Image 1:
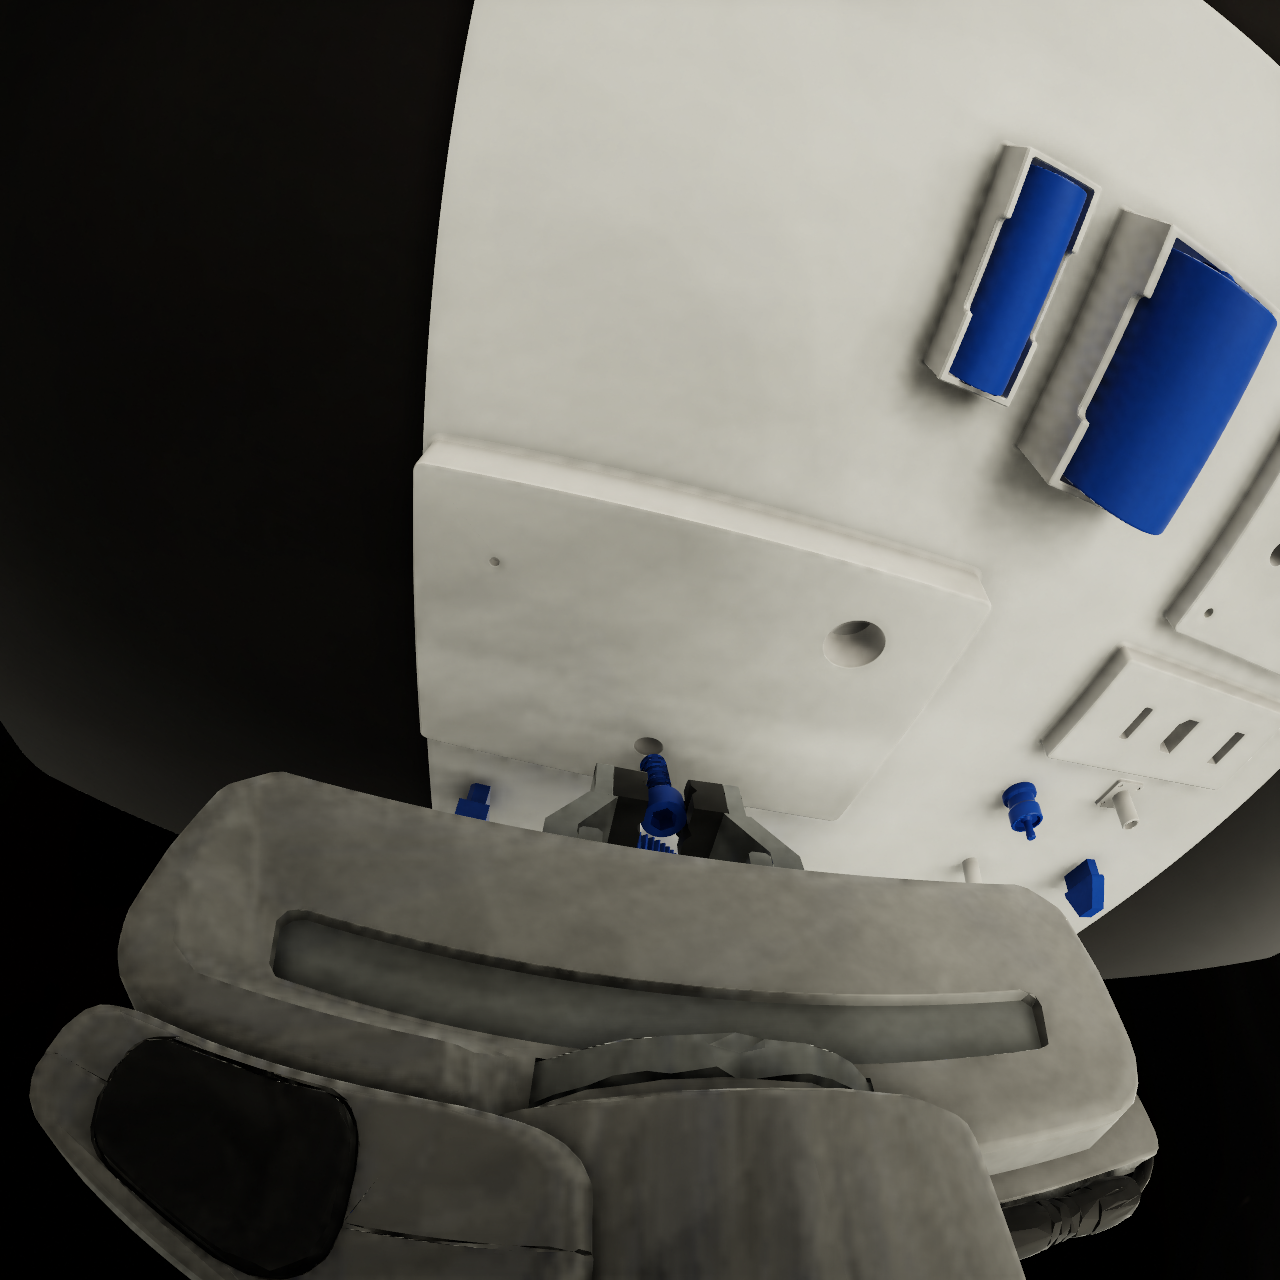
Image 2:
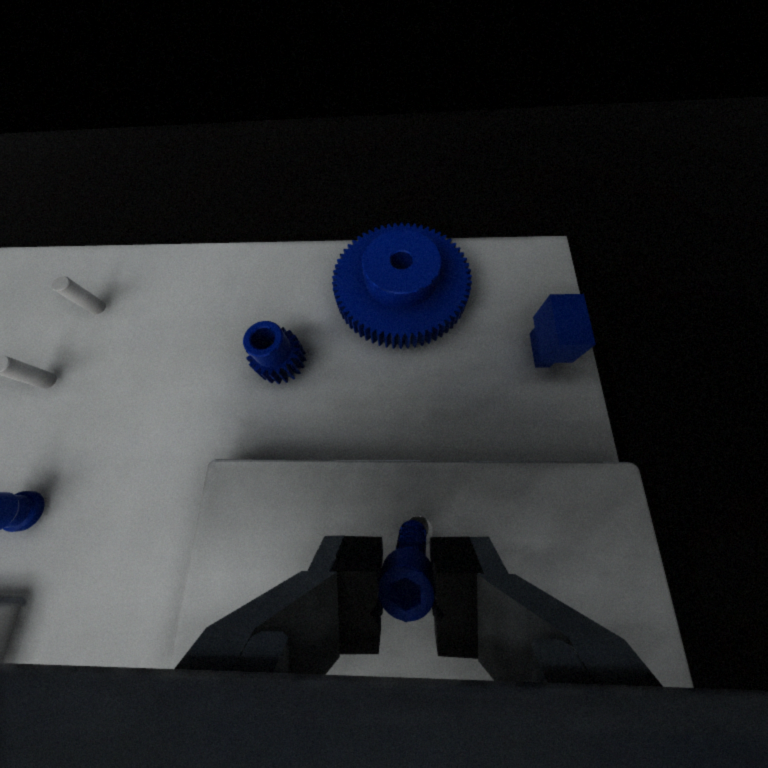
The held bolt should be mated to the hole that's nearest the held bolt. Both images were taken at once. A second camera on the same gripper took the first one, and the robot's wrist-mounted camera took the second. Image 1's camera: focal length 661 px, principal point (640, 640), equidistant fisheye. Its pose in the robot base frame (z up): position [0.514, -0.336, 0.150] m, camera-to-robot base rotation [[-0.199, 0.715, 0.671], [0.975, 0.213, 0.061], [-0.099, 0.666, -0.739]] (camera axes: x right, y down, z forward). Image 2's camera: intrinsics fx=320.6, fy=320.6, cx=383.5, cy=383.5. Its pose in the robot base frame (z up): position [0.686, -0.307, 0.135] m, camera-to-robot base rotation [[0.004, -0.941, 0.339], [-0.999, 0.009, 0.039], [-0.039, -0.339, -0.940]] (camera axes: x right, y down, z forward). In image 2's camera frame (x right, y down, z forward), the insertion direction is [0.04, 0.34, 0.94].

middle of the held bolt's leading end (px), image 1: (653, 765)
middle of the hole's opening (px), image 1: (648, 747)
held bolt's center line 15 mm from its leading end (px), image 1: (658, 793)
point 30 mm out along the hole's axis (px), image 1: (638, 827)
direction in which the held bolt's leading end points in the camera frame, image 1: [-0.09, -0.37, 0.92]
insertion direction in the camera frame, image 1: [0.10, -0.67, 0.74]
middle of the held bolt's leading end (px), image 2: (412, 532)
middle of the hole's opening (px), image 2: (418, 531)
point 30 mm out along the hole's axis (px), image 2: (426, 542)
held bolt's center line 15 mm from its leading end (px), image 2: (409, 560)
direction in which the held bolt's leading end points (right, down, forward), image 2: [0.15, -0.03, 0.99]
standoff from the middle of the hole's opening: 6.5 mm
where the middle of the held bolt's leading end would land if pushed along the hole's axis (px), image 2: (411, 530)
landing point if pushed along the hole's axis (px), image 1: (654, 748)

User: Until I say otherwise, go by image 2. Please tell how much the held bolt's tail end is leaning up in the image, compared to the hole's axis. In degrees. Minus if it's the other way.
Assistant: -22

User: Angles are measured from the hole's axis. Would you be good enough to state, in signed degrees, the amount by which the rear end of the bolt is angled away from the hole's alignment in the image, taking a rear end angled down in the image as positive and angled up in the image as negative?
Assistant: +22°

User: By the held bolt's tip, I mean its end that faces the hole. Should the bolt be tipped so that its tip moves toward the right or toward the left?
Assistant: Its tip should move toward the left.

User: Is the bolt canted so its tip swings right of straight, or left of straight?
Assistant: Right

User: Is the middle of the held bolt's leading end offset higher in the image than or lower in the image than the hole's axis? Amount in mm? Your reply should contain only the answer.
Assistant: 0.3 mm higher

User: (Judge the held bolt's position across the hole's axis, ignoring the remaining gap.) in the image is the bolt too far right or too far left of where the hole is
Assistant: too far left

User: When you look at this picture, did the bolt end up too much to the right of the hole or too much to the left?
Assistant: left
